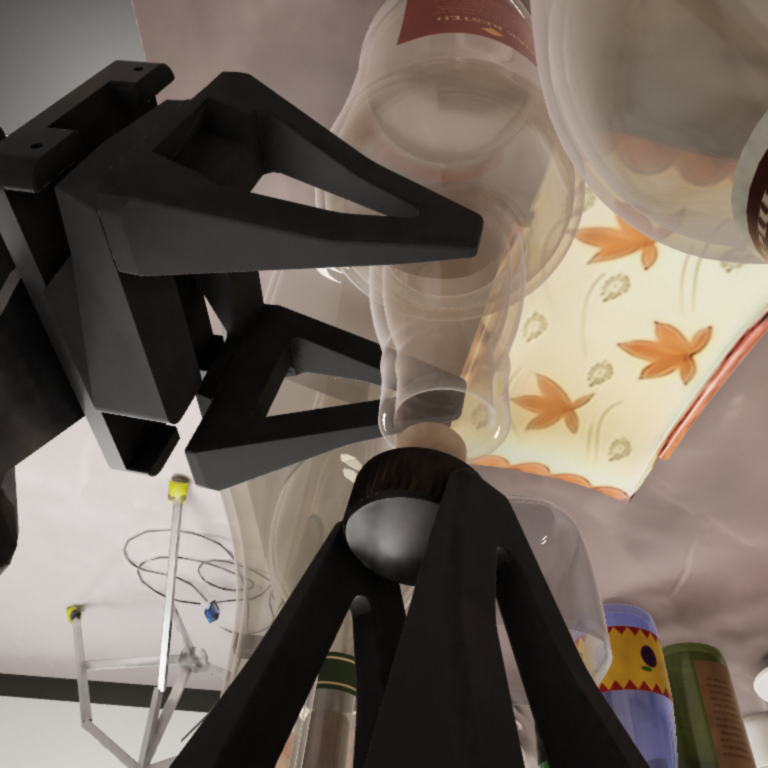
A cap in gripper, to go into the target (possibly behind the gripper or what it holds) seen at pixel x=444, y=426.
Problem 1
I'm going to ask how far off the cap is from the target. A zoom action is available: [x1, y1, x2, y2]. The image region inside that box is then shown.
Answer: [320, 340, 580, 600]
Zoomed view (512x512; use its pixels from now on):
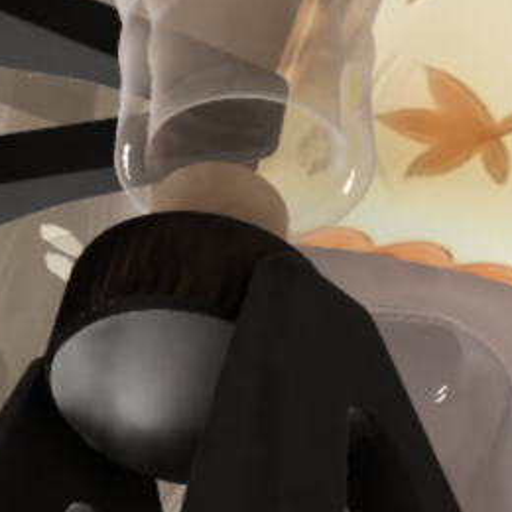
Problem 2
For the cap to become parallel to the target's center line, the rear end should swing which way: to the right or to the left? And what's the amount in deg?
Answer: Right, 6.1 degrees
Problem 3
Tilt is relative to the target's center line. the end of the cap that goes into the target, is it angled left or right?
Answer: right
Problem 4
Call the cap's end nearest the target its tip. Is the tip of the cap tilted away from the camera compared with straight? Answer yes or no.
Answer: yes
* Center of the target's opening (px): (244, 169)
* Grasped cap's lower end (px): (221, 208)
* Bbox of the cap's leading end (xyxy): [153, 156, 289, 257]
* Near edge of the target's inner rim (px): (246, 99)
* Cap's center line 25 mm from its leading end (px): (187, 383)
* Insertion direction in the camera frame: [0.08, -0.70, 0.71]
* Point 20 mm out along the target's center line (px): (241, 312)
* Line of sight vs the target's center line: 48.0 degrees
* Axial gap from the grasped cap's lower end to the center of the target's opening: 6.2 mm
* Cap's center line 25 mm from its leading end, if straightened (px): (214, 402)
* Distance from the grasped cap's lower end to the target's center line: 2.5 mm
